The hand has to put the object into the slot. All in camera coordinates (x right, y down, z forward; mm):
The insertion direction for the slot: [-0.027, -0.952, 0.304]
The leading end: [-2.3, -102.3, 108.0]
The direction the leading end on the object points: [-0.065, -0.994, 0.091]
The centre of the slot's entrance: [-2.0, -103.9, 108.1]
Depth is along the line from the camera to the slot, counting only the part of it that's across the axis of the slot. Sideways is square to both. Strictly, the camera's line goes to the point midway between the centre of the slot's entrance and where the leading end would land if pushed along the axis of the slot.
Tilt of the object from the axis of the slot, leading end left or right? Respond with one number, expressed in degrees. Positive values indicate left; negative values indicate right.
+2
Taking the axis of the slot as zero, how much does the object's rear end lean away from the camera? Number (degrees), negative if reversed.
+13
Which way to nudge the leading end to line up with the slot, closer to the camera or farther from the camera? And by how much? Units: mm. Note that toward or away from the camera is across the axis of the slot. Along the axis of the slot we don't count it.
0.4 mm closer
